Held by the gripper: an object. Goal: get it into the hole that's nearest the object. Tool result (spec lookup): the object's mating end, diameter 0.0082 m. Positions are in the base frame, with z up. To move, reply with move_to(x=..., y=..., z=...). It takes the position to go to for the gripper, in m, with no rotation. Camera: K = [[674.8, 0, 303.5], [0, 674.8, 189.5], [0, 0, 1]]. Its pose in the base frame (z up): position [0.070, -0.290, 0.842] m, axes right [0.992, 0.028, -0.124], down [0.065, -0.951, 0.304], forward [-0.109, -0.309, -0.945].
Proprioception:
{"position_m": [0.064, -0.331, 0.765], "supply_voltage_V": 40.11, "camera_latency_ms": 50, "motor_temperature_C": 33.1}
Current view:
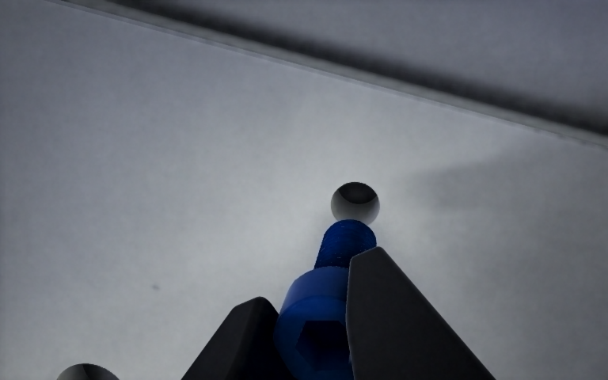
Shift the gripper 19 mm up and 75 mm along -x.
move_to(x=-0.011, y=-0.331, z=0.784)
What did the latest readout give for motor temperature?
33.1 C
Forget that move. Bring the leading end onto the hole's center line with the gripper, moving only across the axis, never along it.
move_to(x=0.064, y=-0.333, z=0.765)
